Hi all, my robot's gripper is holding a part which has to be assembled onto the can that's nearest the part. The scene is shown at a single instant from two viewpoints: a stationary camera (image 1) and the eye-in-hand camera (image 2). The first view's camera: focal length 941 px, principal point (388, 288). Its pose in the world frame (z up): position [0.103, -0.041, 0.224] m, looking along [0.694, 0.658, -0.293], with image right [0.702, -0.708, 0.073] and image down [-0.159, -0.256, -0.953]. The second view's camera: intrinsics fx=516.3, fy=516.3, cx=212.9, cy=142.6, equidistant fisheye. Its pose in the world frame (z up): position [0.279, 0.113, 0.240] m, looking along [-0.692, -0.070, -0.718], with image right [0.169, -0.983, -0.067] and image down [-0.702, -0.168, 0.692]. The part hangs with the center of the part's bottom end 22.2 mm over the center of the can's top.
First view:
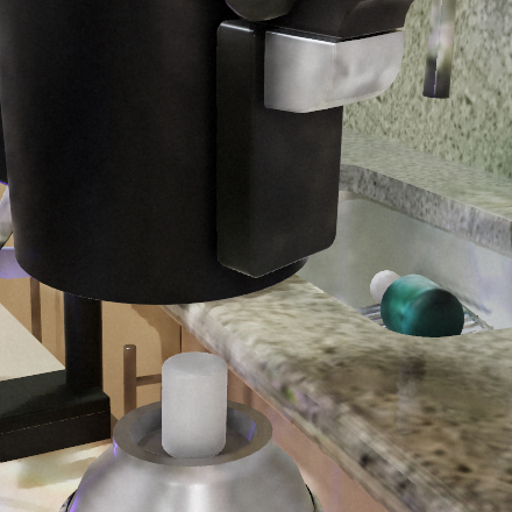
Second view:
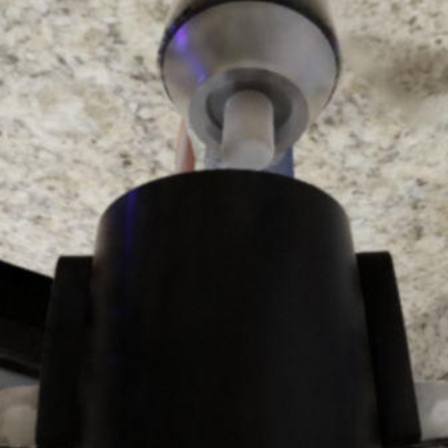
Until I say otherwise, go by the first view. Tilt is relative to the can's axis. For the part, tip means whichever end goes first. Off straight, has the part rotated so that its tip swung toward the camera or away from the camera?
Away from the camera

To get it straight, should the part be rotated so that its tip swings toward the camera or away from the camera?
Toward the camera

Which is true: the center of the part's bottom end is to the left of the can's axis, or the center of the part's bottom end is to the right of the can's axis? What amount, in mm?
left, 5 mm

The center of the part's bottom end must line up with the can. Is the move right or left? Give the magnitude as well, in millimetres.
right, 5 mm

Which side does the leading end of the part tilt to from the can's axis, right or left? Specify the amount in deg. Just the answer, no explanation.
right, 1 deg

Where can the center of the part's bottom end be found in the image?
(168, 244)

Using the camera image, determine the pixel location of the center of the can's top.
(195, 361)

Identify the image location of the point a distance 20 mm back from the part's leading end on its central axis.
(165, 135)

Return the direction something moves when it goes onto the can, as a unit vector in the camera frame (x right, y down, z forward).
[-0.07, 0.95, 0.29]

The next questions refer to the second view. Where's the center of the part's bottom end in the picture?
(223, 244)

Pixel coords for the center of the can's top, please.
(247, 157)

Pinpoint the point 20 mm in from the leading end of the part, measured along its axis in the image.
(225, 337)

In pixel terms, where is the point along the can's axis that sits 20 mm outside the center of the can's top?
(245, 228)

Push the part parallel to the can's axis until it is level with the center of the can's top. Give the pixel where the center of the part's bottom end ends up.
(229, 165)

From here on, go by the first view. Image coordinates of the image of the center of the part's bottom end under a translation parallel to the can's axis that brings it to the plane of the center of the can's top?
(167, 359)

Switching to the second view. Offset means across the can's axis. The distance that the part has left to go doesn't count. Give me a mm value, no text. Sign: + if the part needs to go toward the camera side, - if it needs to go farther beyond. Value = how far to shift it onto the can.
3

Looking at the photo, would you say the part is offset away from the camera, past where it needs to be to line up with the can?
Yes
